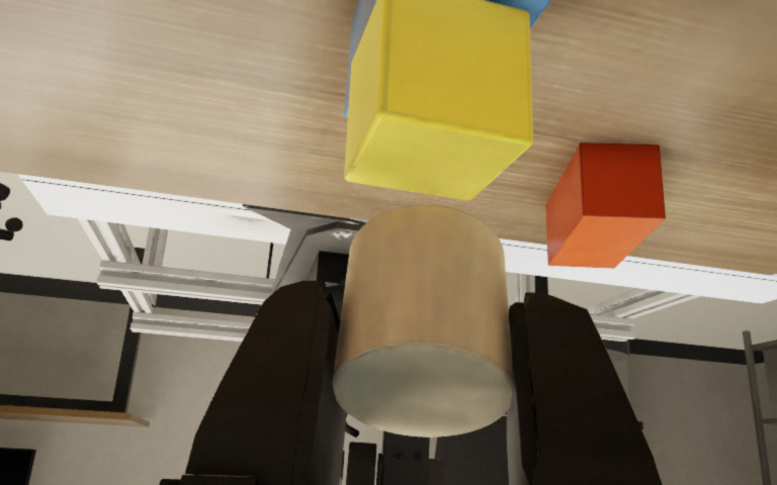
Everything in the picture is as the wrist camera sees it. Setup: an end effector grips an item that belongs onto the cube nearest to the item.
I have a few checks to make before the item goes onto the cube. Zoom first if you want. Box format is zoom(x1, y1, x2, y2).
zoom(230, 15, 700, 485)
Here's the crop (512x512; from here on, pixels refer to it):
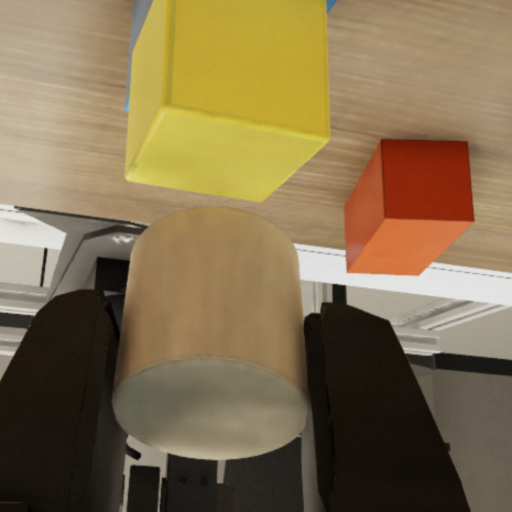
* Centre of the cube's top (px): [219, 162]
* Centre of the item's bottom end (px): [214, 265]
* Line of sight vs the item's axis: 48 degrees
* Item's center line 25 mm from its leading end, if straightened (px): [209, 407]
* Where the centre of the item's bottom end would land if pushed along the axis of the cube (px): [216, 178]
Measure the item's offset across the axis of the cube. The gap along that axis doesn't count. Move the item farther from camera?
No
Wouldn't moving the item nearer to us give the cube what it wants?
Yes
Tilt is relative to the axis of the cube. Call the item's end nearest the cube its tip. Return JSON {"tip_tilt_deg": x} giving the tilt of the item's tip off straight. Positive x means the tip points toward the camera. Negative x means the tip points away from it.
{"tip_tilt_deg": -24}
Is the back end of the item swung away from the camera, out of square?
No
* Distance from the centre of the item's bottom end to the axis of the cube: 7 mm
